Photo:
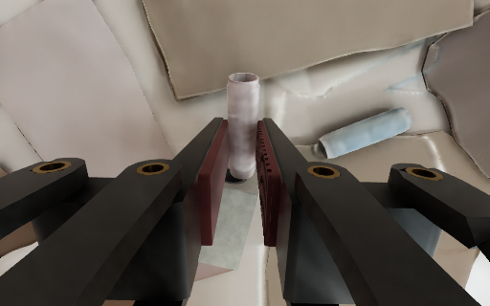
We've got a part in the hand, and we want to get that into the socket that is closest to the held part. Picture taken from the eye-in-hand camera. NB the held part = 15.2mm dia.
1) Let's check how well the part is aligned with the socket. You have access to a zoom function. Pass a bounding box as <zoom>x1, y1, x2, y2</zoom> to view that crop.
<zoom>160, 60, 320, 220</zoom>
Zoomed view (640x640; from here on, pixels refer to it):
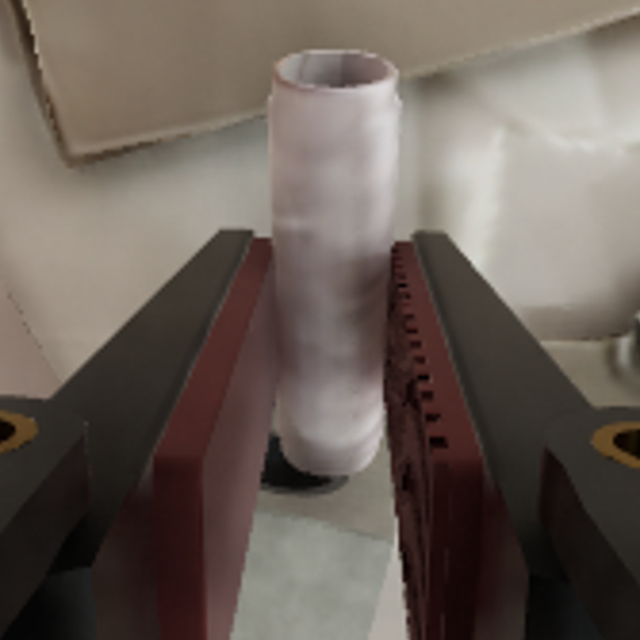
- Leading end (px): (330, 445)
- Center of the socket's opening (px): (279, 460)
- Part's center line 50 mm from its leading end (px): (333, 109)
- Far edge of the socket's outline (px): (286, 437)
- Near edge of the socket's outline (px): (272, 486)
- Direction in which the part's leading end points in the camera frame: [-0.02, 0.81, 0.58]
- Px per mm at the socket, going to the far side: 3.0
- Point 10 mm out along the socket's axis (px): (293, 397)
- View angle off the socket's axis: 64°
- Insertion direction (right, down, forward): [-0.22, 0.92, 0.34]
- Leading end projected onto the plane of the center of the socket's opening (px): (324, 469)
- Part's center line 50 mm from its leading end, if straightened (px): (413, 94)
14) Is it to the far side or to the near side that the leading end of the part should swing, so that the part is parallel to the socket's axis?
Near side
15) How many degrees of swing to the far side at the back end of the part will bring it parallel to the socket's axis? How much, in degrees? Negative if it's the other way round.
16
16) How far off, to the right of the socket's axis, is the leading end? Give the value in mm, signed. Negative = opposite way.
7
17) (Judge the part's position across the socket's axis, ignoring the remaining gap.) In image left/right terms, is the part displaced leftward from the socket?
No
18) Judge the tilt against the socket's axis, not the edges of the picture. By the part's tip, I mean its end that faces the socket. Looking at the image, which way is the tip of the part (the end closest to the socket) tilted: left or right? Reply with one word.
right
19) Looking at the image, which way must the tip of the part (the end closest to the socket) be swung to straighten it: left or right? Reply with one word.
left
